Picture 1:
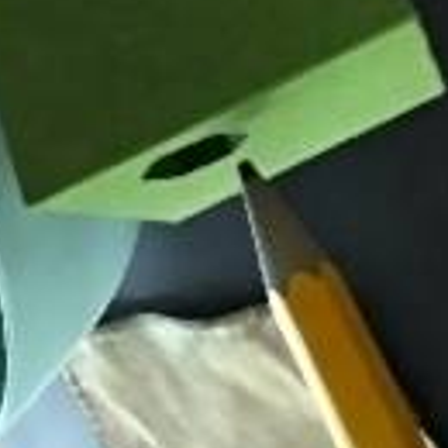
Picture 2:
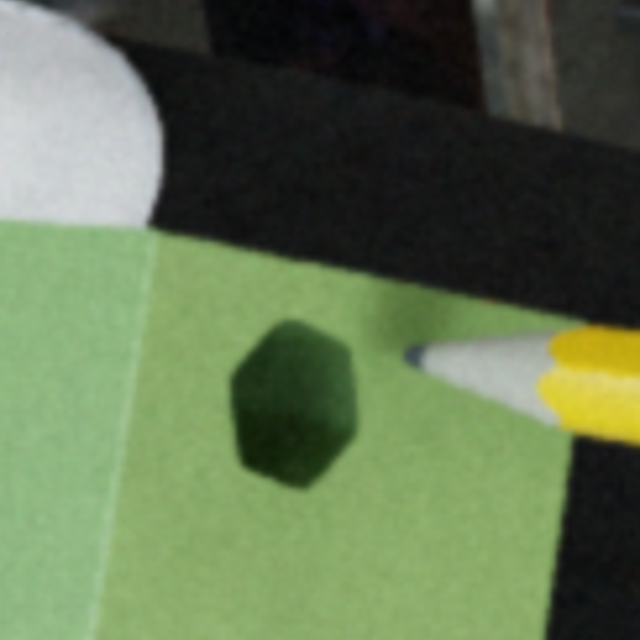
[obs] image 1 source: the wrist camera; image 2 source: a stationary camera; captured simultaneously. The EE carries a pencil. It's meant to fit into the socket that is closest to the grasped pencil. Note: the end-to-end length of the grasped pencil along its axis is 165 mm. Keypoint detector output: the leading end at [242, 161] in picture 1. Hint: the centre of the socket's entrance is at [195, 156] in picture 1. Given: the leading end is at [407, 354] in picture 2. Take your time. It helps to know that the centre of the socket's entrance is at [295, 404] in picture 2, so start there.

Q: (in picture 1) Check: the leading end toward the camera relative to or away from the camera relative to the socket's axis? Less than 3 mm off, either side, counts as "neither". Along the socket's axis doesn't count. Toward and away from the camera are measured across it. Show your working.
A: Picture 1: leading end at [242, 161], socket at [195, 156]
Picture 2: leading end at [407, 354], socket at [295, 404]
Let g be the gap along the axis, d the offset away from picture 1's camera, and s the offset to the right in picture 1
s ≈ 4.7 mm
In picture 1 it looks 2.4 mm out along the axis: 0.97 g + 0.25 d - 0.01 s = 2.4
In picture 2 it looks -5.4 mm across the axis (down is positive): 0.97 d + 0.25 s = -5.4
Solving: g = 4.3 mm, d = -6.8 mm
Answer: toward

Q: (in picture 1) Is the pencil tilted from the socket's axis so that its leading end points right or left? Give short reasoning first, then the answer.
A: Leading end at [242, 161]
20 mm back along its center line: [325, 331]
If it were straight, that would be at [311, 338]
The difference has a component of 15.7 px right
At about 9.85 px/mm, that's 15.7 / 9.85 = 1.6 mm
Its tail end leans asin(1.6 / 20) = 5° that way, so its leading end points left
Answer: left

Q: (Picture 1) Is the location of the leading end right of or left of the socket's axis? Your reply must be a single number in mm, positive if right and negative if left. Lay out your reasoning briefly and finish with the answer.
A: Leading end at [242, 161], socket at [195, 156]
Gap along the axis ≈ 4.3 mm
Pushed straight in, it lands at [228, 127]
Its miss has a component of 41.0 px right
Scale that way ≈ 8.79 px/mm
Offset = 41.0 / 8.79 = 4.7 mm
Answer: +4.7
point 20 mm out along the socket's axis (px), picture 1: [256, 320]
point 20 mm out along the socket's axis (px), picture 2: [505, 443]
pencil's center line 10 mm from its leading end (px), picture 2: [521, 371]
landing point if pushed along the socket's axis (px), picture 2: [366, 349]

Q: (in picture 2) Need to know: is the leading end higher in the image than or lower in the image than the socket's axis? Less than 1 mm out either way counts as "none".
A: higher
